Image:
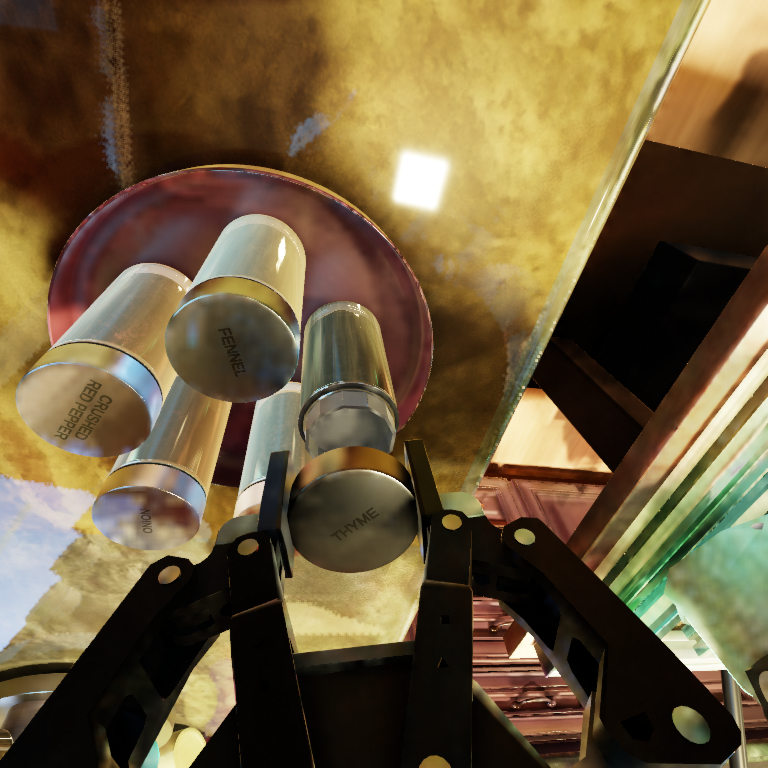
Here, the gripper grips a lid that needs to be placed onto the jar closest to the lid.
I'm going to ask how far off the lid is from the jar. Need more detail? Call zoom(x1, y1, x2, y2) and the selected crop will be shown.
zoom(270, 370, 510, 610)
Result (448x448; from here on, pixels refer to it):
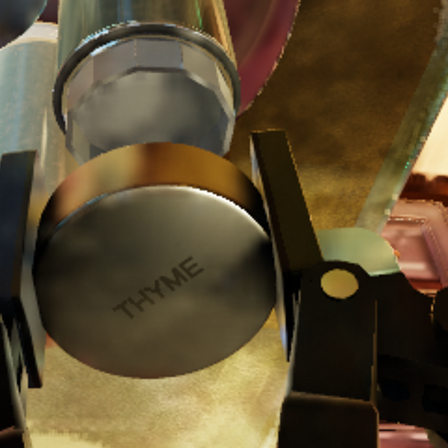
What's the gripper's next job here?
Swing the lid's rear end 11° to the far side, pivoting on its leading end. Shift the lid 2.5 mm to the far side. Then guide it straight on.
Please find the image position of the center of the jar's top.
x=150, y=132
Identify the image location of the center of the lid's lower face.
x=155, y=240
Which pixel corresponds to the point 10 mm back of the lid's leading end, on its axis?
x=157, y=277
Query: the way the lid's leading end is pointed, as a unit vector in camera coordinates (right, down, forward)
[-0.11, -0.41, 0.90]
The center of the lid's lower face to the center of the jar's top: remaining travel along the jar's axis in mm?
32.2 mm
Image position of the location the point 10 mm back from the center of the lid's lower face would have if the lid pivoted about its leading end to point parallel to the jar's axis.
x=158, y=285
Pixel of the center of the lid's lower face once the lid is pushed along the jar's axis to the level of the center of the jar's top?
x=147, y=124
